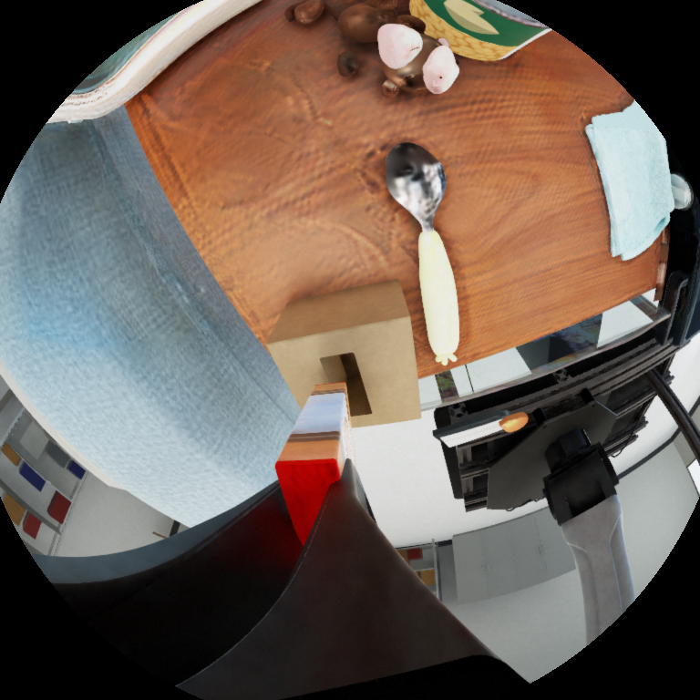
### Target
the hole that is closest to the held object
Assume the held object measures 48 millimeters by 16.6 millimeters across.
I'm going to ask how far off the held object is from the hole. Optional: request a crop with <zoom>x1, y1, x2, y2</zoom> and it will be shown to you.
<zoom>170, 260, 480, 570</zoom>
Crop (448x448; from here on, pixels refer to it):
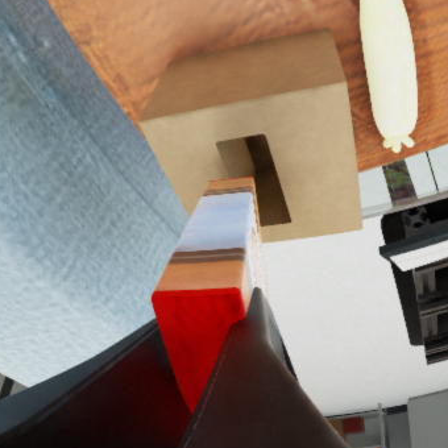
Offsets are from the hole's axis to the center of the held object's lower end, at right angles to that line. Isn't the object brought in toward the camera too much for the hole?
No
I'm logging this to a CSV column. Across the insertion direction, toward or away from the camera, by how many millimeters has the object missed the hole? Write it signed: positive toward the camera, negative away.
-10
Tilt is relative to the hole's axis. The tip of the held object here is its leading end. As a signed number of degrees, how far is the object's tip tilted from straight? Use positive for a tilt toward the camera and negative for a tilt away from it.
-28°
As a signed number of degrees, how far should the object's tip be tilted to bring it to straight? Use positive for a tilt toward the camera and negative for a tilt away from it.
+28°
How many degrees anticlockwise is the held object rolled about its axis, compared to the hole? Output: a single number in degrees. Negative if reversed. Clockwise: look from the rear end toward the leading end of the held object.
-7
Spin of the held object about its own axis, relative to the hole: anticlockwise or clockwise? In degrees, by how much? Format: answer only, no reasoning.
clockwise, 7°
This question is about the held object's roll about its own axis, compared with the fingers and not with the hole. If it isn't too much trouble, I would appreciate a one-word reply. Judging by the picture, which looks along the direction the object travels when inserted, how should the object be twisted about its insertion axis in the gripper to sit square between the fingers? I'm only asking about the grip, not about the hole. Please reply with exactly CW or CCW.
CCW
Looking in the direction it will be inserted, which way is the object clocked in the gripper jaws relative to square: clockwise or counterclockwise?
Clockwise
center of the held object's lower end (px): (239, 238)
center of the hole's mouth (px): (257, 186)
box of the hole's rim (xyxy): [214, 133, 292, 227]
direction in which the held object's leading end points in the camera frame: [0.02, -0.15, 0.99]
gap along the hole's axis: 18 mm
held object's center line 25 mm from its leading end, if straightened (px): (234, 296)
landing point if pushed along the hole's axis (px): (243, 202)
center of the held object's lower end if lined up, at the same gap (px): (254, 222)
